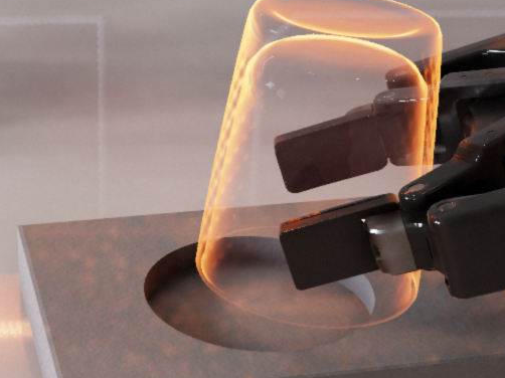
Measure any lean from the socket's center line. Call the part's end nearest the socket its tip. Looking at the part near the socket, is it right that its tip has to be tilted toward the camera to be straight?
No

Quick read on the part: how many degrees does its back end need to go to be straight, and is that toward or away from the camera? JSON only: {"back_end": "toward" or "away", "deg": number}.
{"back_end": "toward", "deg": 2}

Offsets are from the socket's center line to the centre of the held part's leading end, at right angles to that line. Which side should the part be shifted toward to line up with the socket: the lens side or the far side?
the lens side

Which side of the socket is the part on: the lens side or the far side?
the far side

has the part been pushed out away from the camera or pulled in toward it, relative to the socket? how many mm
pushed out away from the camera, 8 mm

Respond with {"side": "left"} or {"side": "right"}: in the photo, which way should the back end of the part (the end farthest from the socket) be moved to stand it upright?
{"side": "left"}

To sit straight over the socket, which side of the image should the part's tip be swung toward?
Right

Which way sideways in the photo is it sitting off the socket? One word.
right

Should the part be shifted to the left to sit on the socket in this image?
Yes

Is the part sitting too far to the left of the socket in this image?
No
